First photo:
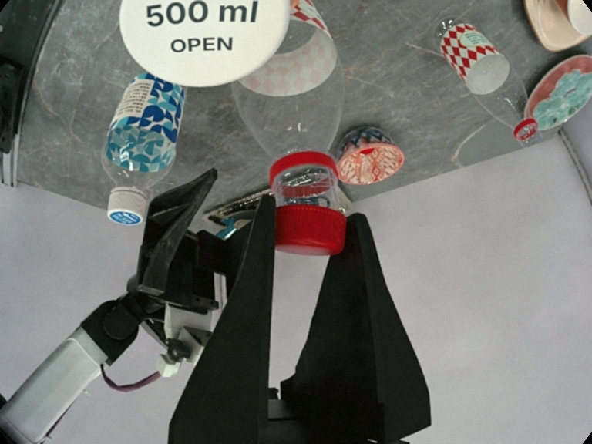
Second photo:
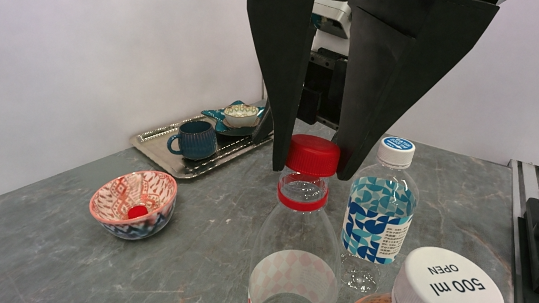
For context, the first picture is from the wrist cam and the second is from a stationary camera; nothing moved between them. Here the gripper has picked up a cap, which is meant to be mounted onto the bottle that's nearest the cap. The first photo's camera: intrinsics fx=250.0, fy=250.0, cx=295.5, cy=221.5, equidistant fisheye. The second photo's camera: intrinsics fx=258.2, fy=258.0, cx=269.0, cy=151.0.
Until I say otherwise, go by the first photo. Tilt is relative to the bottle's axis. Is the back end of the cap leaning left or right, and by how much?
Left, 12.2°

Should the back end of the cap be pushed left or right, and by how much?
Right, 12.2°

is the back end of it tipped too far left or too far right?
left

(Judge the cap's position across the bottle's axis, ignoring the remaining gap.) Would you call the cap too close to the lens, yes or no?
Yes

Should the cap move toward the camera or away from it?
away

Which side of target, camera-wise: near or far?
Near.

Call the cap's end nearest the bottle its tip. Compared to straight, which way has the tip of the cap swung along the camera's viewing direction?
Toward the camera

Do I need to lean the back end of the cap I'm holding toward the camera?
Yes.

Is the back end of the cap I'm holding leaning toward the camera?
No.

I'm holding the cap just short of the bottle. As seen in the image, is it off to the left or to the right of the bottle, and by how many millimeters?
To the left, 0.8 mm
